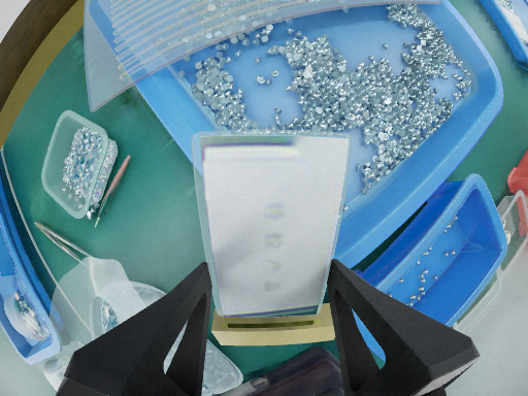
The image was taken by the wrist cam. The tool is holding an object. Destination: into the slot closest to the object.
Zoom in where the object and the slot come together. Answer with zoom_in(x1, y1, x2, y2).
zoom_in(110, 60, 430, 380)
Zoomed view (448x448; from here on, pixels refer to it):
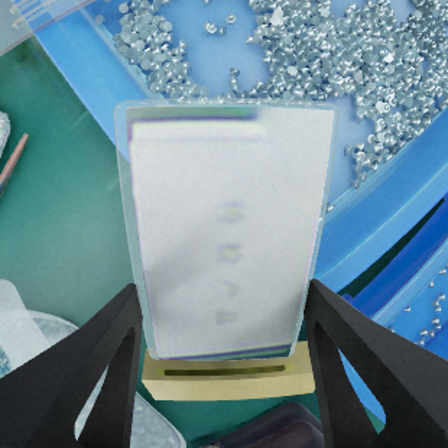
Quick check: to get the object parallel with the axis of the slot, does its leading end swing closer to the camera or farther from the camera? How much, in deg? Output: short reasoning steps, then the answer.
Leading end at (221, 359)
50 mm back along its center line: (224, 265)
If it were straight, that would be at (210, 284)
The difference has a component of 18.5 px farther from the camera
At about 2.44 px/mm, that's 18.5 / 2.44 = 7.6 mm
Its back end leans asin(7.6 / 50) = 9° that way, so its leading end points closer to the camera
So: 9° farther
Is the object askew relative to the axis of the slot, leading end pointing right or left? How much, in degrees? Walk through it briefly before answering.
Leading end at (221, 359)
50 mm back along its center line: (224, 265)
If it were straight, that would be at (210, 284)
The difference has a component of 17.4 px right
At about 3.28 px/mm, that's 17.4 / 3.28 = 5.3 mm
Its back end leans asin(5.3 / 50) = 6° that way, so its leading end points left
So: 6° left
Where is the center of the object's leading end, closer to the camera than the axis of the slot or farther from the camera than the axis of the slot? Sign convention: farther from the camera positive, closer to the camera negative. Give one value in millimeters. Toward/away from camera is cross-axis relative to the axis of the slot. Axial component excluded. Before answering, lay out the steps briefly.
Leading end at (221, 359), slot at (224, 372)
Gap along the axis ≈ 28.6 mm
Pushed straight in, it lands at (225, 384)
Its miss has a component of 12.0 px closer to the camera
Scale that way ≈ 1.8 px/mm
Offset = 12.0 / 1.8 = 6.7 mm
So: -6.7
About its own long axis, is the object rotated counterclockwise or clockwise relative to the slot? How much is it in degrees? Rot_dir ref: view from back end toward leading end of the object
1° counterclockwise
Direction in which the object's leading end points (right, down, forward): [-0.01, 0.90, 0.43]
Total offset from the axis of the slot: 6.7 mm
